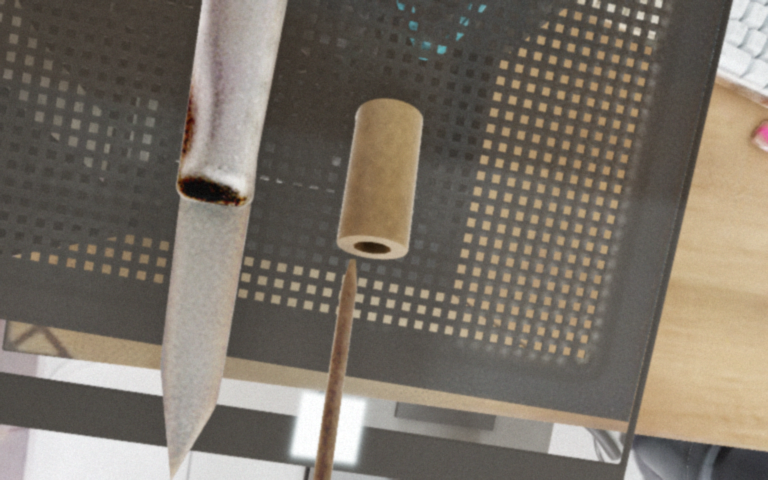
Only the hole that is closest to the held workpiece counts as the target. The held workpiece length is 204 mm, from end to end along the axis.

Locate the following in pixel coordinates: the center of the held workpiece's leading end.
(353, 260)
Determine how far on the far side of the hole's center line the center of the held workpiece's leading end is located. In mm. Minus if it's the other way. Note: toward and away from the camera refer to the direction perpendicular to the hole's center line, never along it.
+6
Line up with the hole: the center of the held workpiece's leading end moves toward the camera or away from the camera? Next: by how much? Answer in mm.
6 mm toward
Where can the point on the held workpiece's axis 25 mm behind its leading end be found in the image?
(339, 349)
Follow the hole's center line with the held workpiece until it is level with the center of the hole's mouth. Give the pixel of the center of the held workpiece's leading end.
(354, 252)
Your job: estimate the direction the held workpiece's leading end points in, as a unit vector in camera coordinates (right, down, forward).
[0.11, -0.89, 0.44]
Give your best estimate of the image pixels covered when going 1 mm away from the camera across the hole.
1.2
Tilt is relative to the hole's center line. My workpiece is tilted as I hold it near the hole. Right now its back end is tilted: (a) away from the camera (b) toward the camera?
b
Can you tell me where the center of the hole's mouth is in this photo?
(372, 248)
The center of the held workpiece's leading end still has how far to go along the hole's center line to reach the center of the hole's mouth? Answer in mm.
2 mm
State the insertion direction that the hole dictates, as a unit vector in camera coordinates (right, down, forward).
[0.12, -0.94, 0.33]
